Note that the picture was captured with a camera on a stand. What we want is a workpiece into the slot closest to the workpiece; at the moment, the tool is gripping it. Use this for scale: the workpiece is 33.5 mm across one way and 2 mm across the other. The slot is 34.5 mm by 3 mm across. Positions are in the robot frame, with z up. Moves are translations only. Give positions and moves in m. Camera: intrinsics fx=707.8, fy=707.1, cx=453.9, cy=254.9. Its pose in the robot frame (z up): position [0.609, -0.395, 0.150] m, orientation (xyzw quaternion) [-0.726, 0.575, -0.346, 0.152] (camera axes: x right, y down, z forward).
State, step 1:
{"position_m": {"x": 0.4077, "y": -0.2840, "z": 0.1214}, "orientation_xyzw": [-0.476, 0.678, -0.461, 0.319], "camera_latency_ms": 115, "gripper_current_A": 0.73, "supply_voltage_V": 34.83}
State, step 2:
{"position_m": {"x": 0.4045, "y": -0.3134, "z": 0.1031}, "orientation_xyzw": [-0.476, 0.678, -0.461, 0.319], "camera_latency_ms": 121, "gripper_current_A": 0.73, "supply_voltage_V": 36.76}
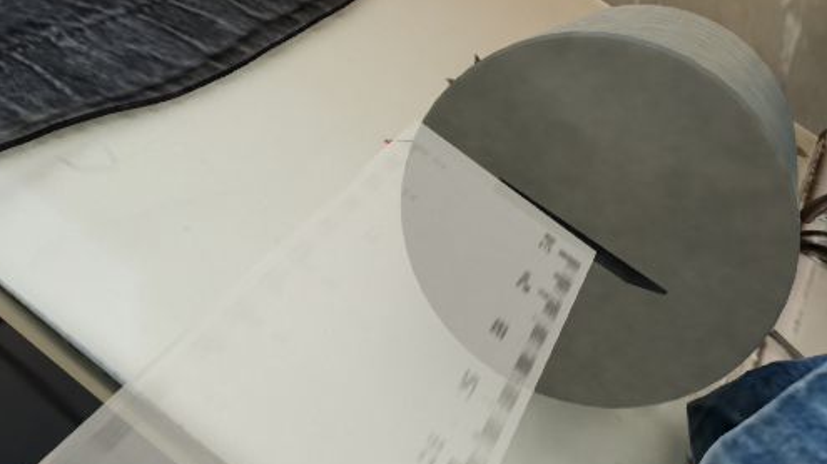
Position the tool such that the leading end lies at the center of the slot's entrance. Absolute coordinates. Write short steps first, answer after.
Now at {"x": 0.4045, "y": -0.3134, "z": 0.1031}
Move by {"x": 0.0064, "y": -0.0178, "z": -0.0108}
x: 0.4045 + 0.0064 = 0.4109
y: -0.3134 - 0.0178 = -0.3312
z: 0.1031 - 0.0108 = 0.0923
So: {"x": 0.4109, "y": -0.3312, "z": 0.0923}
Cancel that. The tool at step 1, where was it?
{"x": 0.4077, "y": -0.2840, "z": 0.1214}
